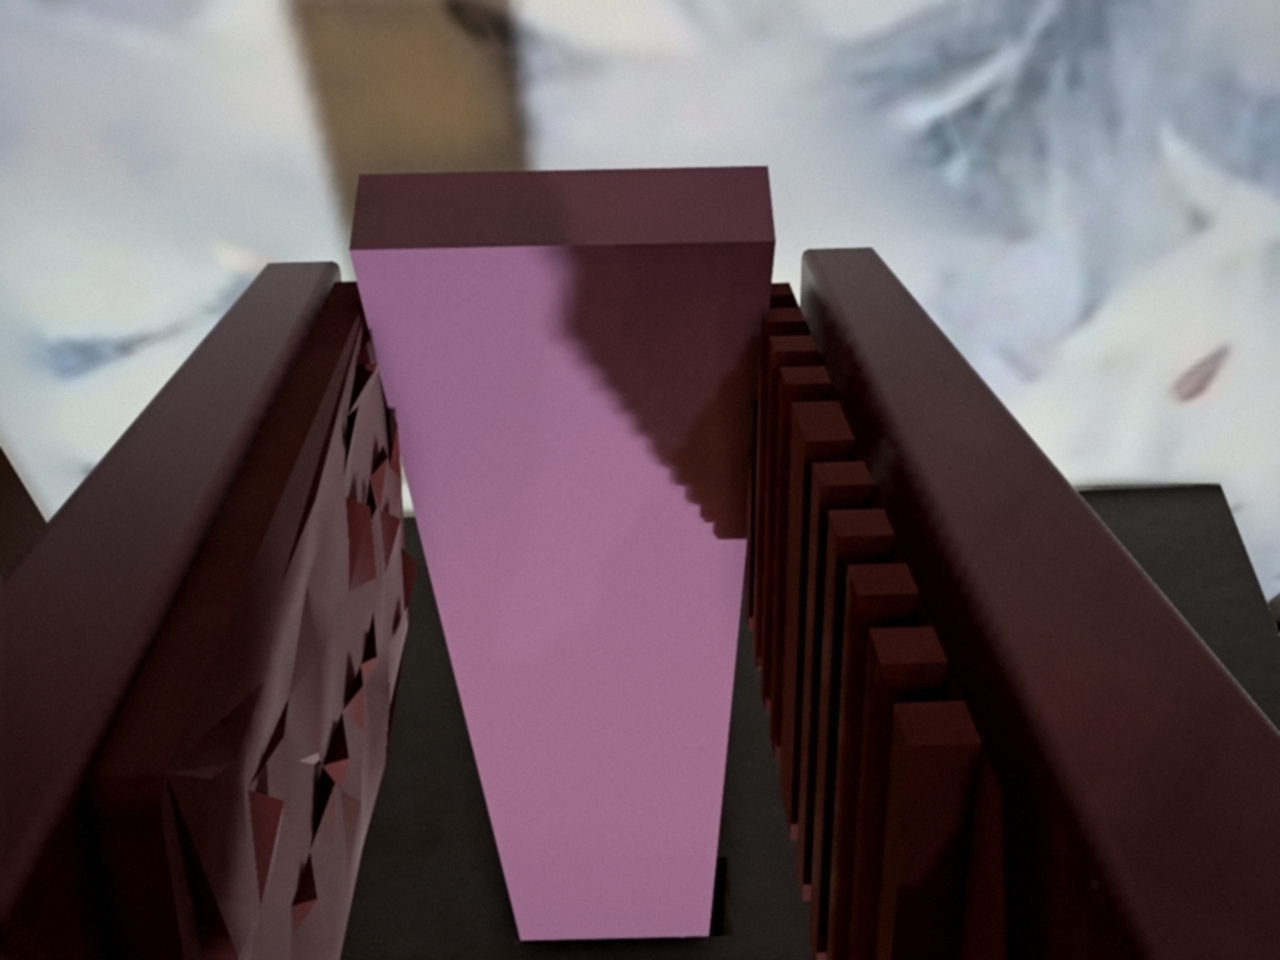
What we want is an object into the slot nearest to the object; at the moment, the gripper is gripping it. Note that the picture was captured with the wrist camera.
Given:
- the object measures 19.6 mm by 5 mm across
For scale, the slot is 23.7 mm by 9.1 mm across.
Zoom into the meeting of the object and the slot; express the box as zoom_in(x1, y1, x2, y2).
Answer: zoom_in(300, 300, 960, 960)
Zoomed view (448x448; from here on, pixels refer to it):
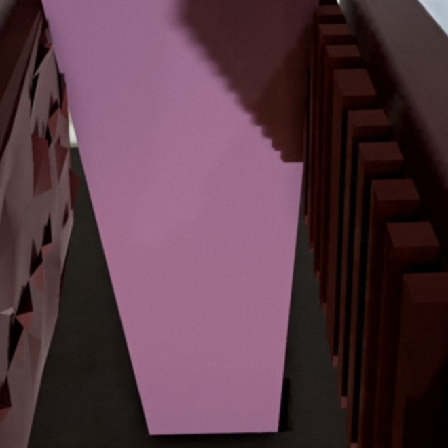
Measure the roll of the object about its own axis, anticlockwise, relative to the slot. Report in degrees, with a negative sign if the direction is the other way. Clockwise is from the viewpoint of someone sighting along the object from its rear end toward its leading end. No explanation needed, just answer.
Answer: -1
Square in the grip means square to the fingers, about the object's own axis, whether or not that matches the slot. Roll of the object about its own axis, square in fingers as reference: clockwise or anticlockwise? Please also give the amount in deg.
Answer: clockwise, 1°
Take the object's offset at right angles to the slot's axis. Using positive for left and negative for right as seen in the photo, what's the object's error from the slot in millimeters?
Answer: +1.0 mm
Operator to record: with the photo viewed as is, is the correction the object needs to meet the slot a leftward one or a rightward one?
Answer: Rightward
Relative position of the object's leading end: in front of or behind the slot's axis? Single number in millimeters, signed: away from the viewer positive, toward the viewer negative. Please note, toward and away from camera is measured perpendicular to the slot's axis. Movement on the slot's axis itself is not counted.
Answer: -3.9
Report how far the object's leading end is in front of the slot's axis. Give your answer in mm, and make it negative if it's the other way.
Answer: 3.9
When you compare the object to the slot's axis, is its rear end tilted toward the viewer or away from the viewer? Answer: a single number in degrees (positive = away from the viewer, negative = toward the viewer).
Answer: -5
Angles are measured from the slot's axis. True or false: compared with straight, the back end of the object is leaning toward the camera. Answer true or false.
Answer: true
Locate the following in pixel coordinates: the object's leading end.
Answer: (213, 417)
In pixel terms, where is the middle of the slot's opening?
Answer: (219, 407)
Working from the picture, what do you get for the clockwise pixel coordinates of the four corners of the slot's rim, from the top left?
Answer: (146, 384), (290, 378), (294, 431), (145, 437)
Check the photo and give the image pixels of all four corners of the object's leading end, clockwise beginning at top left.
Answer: (150, 402), (275, 399), (277, 431), (149, 434)
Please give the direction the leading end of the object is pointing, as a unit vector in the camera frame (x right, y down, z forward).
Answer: [0.01, 0.57, 0.82]
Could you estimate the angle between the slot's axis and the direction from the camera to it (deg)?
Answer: 24°
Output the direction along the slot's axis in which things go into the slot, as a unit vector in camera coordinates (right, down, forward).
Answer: [0.02, 0.65, 0.76]
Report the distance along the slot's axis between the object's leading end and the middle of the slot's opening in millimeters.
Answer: 5.4 mm
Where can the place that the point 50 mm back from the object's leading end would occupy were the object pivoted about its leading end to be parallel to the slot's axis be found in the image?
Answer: (200, 237)
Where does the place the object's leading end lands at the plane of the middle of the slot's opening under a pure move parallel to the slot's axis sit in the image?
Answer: (214, 431)
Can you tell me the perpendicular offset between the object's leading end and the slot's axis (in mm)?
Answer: 4.0 mm
